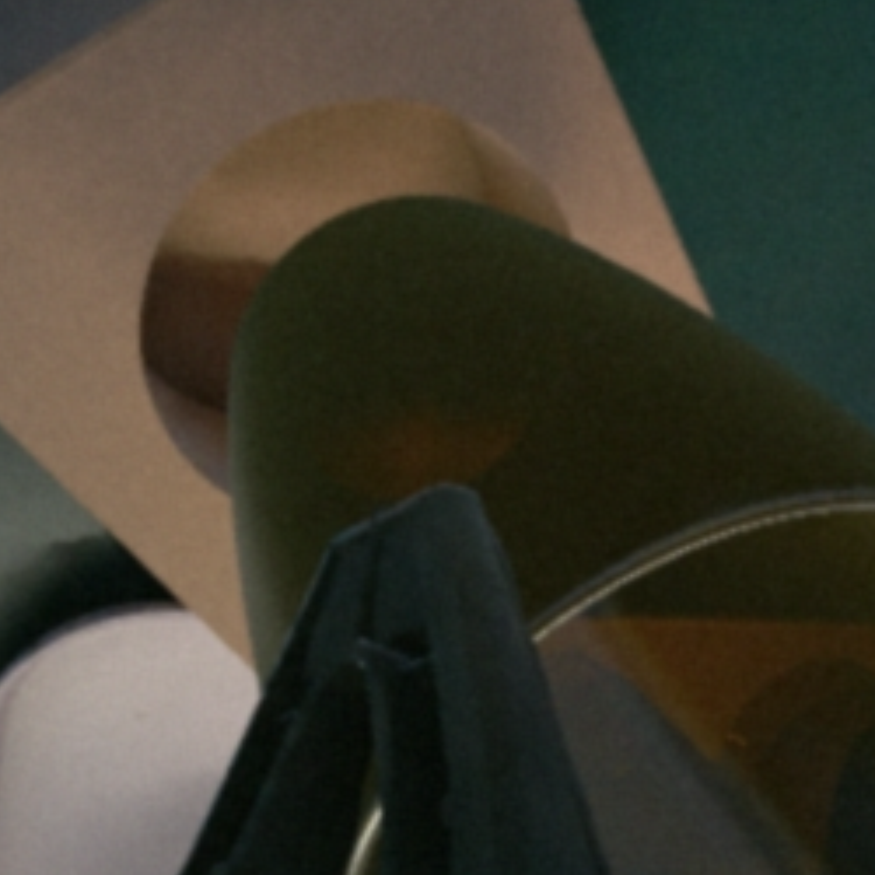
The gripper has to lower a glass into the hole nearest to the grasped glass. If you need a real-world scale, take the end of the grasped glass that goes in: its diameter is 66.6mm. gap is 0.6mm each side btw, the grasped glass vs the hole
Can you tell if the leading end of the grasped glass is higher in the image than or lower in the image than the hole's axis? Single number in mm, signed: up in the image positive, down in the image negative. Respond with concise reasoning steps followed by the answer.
Leading end at (409, 360), hole at (377, 331)
Gap along the axis ≈ 6.7 mm
Pushed straight in, it lands at (394, 343)
Its miss has a component of 15.0 px down in the image
Scale that way ≈ 6.08 px/mm
Offset = 15.0 / 6.08 = 2.5 mm
Answer: -2.5
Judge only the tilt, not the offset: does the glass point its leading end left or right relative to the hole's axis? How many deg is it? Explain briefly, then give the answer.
Leading end at (409, 360)
50 mm back along its center line: (536, 548)
If it were straight, that would be at (552, 525)
The difference has a component of 17.8 px left
At about 7.84 px/mm, that's 17.8 / 7.84 = 2.3 mm
Its back end leans asin(2.3 / 50) = 3° that way, so its leading end points right
Answer: right, 3°
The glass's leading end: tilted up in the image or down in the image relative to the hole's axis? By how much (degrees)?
up, 3°
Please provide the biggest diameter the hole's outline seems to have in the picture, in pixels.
454 px
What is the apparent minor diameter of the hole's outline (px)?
411 px
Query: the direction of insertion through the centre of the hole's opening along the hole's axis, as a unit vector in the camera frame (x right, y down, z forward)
[-0.48, -0.51, 0.71]
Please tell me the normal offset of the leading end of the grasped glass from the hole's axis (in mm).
3.3 mm
